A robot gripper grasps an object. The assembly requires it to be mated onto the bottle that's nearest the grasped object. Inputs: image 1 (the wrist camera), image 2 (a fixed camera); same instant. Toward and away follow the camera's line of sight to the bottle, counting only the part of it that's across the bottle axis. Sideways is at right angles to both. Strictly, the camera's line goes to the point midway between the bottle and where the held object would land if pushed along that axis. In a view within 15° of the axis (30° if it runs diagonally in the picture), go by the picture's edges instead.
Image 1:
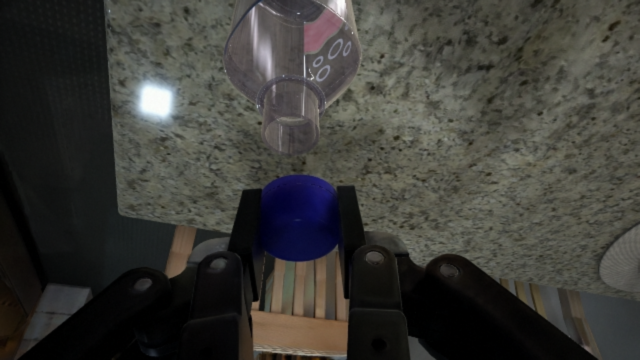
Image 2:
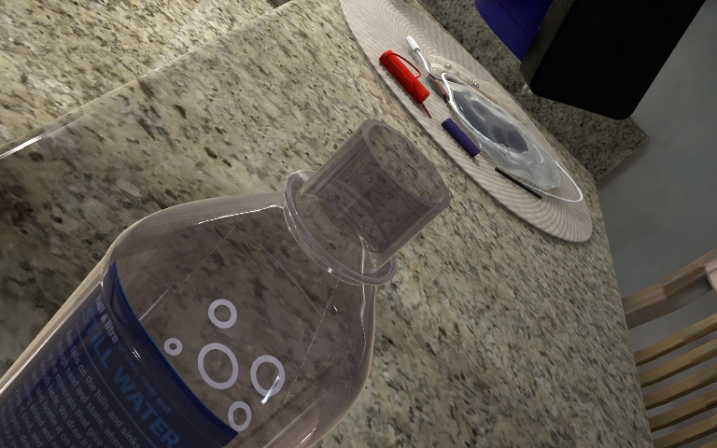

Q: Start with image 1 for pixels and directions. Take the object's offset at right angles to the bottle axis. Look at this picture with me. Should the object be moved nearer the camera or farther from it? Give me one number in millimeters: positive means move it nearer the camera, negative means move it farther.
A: +2.7 mm
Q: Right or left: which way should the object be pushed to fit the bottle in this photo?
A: It should be pushed to the left.
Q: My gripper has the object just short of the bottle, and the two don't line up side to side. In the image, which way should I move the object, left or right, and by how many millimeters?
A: Left, 3.8 mm
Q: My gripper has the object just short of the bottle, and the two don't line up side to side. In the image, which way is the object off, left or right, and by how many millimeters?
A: Right, 3.8 mm
